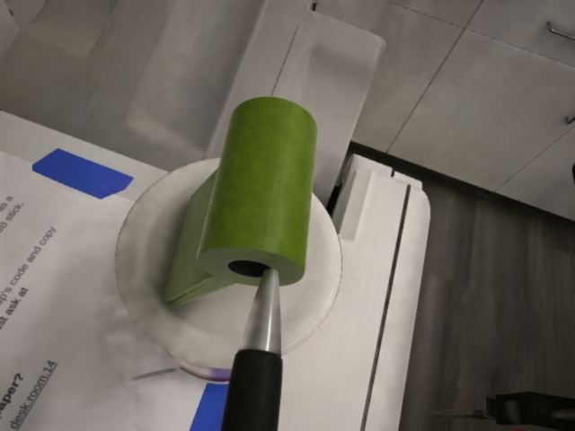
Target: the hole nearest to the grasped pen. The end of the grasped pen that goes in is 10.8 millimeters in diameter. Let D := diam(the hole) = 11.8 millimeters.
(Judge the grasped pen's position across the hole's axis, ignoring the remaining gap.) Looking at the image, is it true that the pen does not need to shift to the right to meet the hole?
Yes
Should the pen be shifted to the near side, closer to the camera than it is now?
No
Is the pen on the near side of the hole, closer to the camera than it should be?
Yes
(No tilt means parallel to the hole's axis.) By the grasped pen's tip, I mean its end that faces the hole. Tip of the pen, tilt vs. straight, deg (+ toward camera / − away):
-4°
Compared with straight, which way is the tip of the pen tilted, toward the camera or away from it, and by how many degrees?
Away from the camera, 4°
